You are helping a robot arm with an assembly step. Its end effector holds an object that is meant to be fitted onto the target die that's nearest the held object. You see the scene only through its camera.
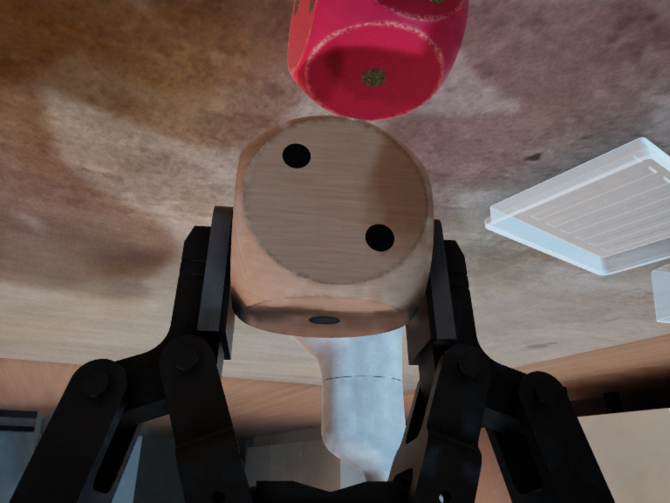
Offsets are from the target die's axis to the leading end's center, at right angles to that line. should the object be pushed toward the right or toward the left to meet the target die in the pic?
toward the right

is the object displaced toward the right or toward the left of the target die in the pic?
toward the left

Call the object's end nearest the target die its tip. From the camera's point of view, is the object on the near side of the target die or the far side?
The near side.

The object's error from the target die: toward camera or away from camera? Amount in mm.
Toward camera, 1.4 mm.

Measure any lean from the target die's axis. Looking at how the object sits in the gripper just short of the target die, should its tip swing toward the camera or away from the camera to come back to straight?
Its tip should swing 2° away from the camera.
